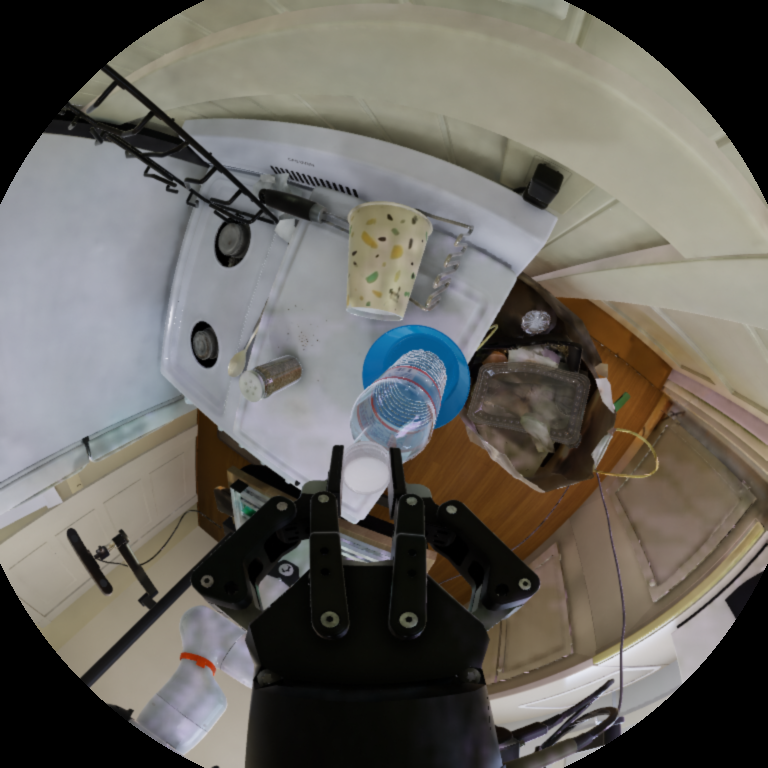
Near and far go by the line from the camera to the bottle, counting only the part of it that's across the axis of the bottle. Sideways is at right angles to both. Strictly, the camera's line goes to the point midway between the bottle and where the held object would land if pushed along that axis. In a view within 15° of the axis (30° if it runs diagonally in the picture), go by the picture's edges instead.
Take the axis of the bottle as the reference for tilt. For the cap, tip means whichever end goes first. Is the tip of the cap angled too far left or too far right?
Too far left
